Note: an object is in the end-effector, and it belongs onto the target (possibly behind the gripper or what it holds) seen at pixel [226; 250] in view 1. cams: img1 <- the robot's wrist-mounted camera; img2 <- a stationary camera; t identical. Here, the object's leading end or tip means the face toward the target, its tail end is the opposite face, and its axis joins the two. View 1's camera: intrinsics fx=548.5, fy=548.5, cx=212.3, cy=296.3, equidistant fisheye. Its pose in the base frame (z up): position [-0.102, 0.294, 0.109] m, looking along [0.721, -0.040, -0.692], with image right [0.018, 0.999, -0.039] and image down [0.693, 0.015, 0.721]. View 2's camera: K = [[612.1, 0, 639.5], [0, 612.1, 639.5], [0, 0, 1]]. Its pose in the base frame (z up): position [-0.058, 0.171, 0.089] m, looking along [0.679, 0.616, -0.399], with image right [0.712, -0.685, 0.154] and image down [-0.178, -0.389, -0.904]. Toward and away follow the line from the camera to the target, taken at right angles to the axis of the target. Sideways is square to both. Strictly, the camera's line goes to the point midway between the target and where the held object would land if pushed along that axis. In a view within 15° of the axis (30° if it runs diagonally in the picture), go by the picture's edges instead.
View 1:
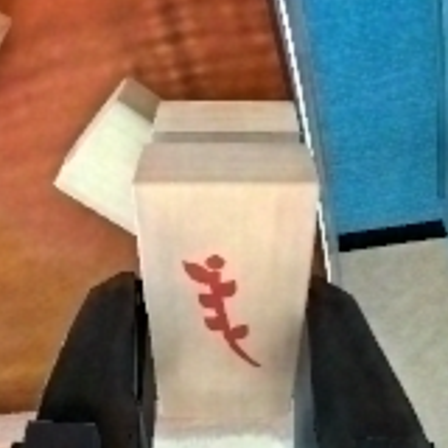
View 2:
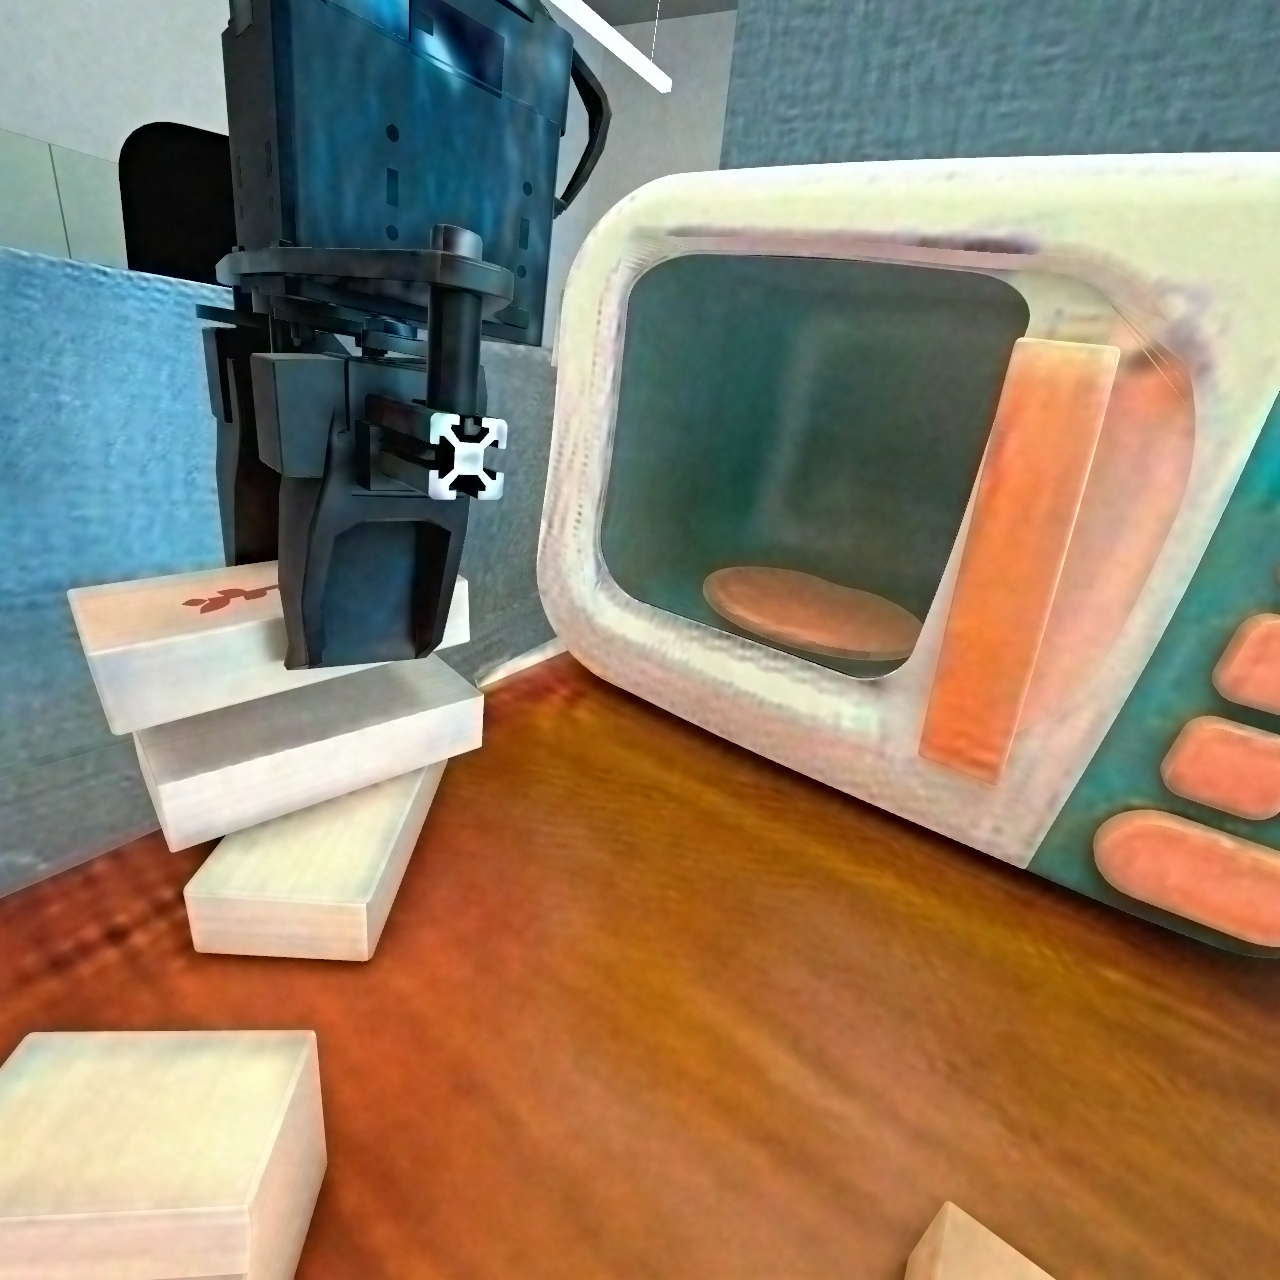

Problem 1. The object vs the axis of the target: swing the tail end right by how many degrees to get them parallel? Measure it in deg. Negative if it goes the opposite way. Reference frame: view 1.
-1
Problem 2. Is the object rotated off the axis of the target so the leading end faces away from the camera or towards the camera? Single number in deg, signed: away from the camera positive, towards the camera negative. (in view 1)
+4
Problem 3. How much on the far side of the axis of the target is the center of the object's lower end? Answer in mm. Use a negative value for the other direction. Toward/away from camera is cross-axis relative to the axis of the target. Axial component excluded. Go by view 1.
-4
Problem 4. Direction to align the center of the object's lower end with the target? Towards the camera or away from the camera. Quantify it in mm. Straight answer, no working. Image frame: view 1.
4 mm away
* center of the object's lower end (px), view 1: (225, 275)
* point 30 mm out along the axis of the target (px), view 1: (222, 355)
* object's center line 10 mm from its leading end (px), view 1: (225, 308)
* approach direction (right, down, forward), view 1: [0.04, -0.72, 0.69]
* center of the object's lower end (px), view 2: (296, 651)
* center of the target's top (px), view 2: (321, 699)
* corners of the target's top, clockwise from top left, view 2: (123, 703), (425, 644), (486, 695), (154, 786)
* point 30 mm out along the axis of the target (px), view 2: (313, 564)
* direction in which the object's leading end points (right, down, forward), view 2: [-0.09, 0.90, 0.43]
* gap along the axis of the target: 12 mm
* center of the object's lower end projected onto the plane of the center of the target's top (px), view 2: (300, 703)
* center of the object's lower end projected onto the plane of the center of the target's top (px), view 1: (226, 237)
